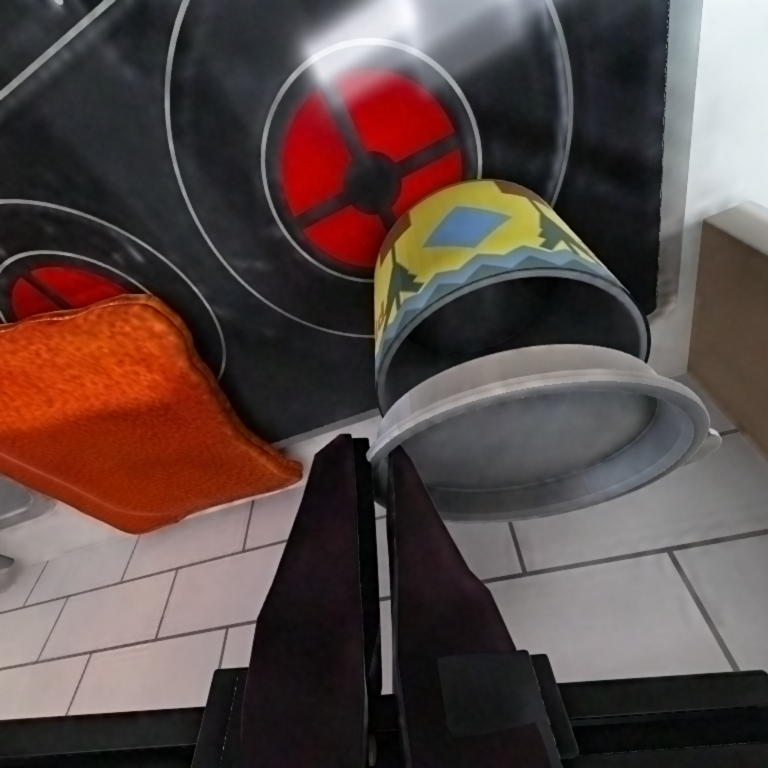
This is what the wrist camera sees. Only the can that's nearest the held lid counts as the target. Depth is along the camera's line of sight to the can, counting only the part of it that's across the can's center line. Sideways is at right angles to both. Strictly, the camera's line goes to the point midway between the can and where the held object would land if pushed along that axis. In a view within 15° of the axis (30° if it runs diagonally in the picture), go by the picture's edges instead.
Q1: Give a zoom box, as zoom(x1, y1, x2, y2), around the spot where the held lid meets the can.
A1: zoom(310, 180, 750, 620)
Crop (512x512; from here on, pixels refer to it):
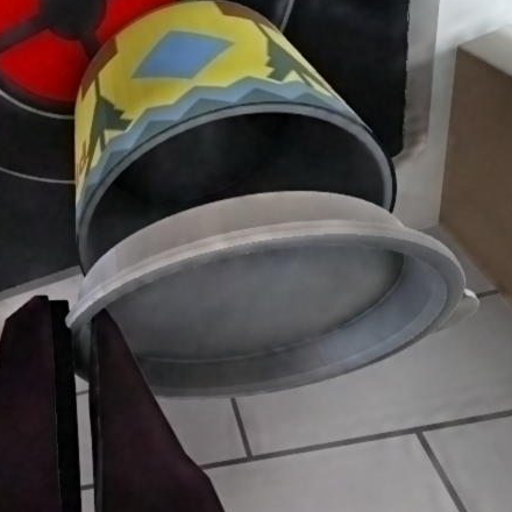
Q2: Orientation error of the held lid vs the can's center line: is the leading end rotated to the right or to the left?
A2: Right
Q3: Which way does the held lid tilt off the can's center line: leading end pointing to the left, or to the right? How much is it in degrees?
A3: Right, 2.8°
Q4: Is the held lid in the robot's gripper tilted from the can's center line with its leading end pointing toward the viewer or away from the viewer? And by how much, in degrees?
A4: Toward, 8.7°
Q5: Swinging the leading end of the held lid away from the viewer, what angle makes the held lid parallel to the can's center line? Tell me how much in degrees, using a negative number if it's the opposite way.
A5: 8.7
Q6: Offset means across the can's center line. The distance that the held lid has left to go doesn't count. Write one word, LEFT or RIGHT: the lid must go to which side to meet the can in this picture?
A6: RIGHT
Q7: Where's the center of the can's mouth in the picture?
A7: (228, 242)
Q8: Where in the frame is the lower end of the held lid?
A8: (231, 294)
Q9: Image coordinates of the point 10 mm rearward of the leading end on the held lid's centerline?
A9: (245, 345)
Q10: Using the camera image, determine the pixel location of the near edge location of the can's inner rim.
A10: (190, 128)
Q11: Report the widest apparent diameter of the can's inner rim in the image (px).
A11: 305 px
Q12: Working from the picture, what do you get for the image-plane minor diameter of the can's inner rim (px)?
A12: 198 px
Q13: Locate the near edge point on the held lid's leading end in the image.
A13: (196, 205)
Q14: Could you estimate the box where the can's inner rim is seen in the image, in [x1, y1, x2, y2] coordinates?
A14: [86, 113, 384, 324]
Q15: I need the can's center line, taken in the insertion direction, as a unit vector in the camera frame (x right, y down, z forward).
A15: [-0.03, -0.70, 0.71]
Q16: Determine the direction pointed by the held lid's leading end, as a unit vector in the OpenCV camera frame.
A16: [-0.04, -0.80, 0.59]
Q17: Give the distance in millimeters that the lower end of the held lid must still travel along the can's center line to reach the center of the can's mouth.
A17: 12.7 mm
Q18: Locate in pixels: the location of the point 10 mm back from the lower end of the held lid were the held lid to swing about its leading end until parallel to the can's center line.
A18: (247, 341)
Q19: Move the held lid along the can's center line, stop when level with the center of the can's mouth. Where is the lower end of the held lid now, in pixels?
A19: (215, 246)
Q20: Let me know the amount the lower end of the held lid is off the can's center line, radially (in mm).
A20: 2.6 mm
